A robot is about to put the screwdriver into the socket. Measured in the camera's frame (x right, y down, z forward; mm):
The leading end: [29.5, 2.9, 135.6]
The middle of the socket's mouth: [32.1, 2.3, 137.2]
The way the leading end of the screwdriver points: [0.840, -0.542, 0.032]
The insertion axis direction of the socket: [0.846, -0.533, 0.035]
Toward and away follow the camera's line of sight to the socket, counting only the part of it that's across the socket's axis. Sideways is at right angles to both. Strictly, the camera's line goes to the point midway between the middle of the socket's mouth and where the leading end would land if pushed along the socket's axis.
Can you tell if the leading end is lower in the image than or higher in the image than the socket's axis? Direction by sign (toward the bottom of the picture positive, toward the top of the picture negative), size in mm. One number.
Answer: -0.6
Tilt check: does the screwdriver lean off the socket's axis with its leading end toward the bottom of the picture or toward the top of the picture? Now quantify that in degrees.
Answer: up, 1 degree
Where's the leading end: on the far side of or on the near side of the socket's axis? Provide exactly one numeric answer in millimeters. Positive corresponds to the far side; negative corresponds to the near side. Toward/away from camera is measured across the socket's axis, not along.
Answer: -1.6
